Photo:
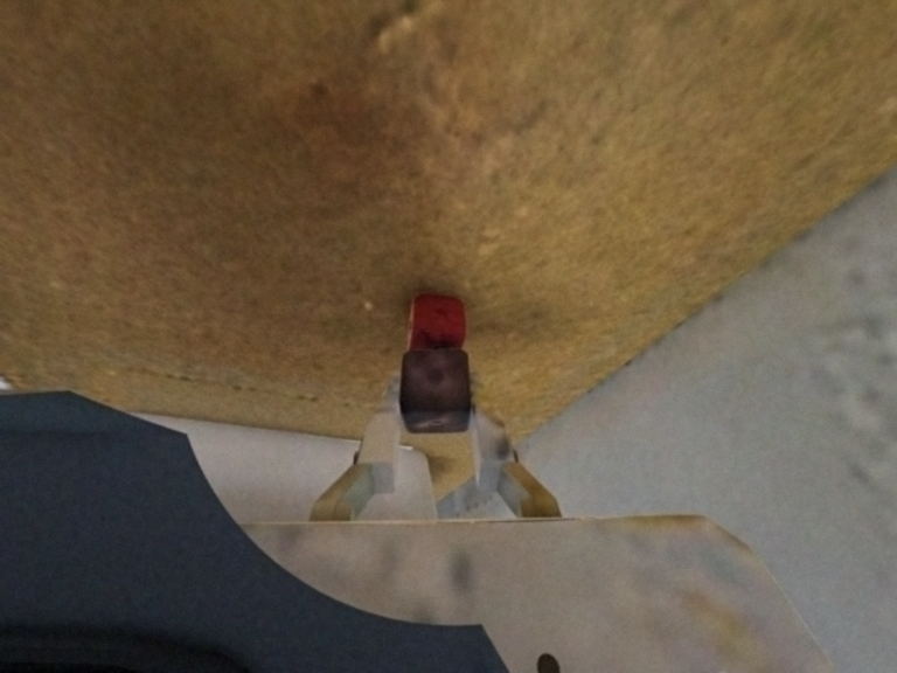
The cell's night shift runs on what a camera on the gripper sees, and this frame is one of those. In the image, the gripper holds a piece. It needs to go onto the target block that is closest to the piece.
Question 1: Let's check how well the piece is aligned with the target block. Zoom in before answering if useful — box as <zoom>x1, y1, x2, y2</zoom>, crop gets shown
<zoom>340, 280, 510, 450</zoom>
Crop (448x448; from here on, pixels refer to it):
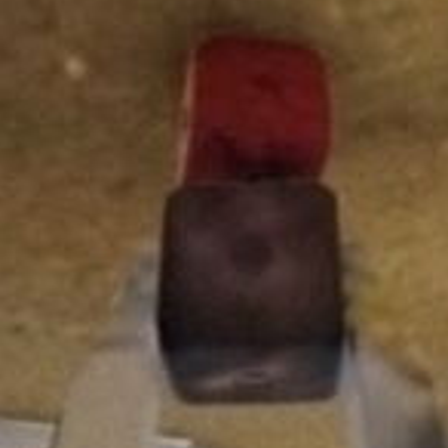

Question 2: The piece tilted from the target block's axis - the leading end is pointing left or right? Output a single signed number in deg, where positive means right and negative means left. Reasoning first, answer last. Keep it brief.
Leading end at (253, 221)
30 mm back along its center line: (253, 350)
If it were straight, that would be at (256, 345)
The difference has a component of 2.9 px left
At about 5.0 px/mm, that's 2.9 / 5.0 = 0.6 mm
Its back end leans asin(0.6 / 30) = 1° that way, so its leading end points right
Answer: 1

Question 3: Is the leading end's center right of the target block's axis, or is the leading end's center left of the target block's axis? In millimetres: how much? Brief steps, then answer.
Leading end at (253, 221), target block at (253, 181)
Gap along the axis ≈ 15.0 mm
Pushed straight on, it lands at (252, 167)
Its miss has a component of 0.5 px left
Scale that way ≈ 4.29 px/mm
Offset = 0.5 / 4.29 = 0.1 mm
Answer: 0.1 mm left

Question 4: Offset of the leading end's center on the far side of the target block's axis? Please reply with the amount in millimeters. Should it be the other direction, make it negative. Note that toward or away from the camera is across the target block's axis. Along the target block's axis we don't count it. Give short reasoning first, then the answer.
Leading end at (253, 221), target block at (253, 181)
Gap along the axis ≈ 15.0 mm
Pushed straight on, it lands at (252, 167)
Its miss has a component of 14.2 px towards the camera
Scale that way ≈ 2.65 px/mm
Offset = 14.2 / 2.65 = 5.4 mm
Answer: -5.4

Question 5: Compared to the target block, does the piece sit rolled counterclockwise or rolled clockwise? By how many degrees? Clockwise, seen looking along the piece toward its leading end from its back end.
12 degrees counterclockwise

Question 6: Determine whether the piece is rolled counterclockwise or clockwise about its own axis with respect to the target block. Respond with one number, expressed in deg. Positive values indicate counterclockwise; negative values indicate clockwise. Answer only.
12

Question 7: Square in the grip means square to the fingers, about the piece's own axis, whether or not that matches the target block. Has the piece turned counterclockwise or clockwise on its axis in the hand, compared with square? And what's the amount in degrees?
3 degrees counterclockwise
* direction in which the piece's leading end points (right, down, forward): [-0.02, -0.81, 0.58]
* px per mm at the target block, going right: 4.3
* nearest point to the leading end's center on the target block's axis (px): (254, 234)
